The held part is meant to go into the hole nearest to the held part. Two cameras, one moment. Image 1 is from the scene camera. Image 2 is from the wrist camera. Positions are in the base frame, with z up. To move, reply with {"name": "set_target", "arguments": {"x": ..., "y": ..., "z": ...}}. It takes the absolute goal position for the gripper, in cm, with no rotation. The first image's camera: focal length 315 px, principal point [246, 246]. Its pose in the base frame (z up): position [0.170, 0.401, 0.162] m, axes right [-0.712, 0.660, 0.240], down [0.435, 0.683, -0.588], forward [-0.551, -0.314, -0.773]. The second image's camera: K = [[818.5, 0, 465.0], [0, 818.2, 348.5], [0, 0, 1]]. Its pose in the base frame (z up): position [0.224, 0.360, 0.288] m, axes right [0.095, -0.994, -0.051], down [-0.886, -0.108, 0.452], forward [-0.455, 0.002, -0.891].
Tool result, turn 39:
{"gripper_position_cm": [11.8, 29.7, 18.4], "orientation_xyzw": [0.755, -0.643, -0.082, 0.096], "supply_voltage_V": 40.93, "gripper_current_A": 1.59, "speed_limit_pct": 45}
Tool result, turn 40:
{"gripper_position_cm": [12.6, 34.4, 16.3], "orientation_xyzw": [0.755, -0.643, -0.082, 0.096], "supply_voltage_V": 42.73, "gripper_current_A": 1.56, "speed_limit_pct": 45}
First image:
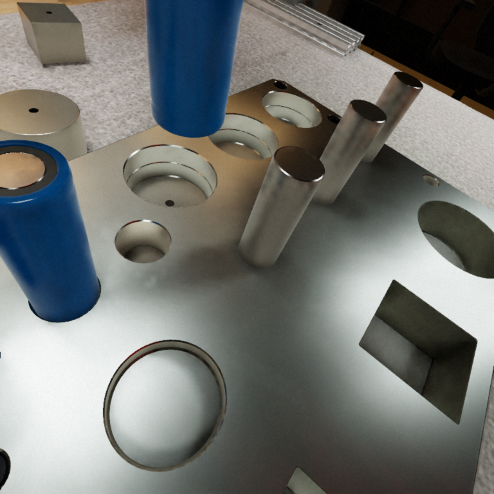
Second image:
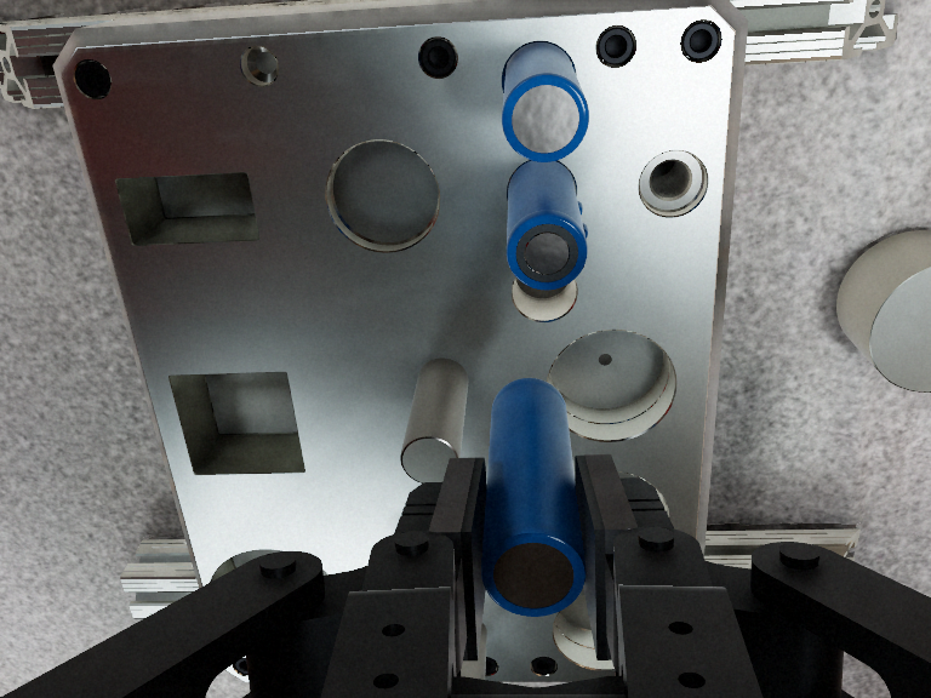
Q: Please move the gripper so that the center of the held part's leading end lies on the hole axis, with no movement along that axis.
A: {"name": "set_target", "arguments": {"x": 13.7, "y": 34.0, "z": 16.3}}
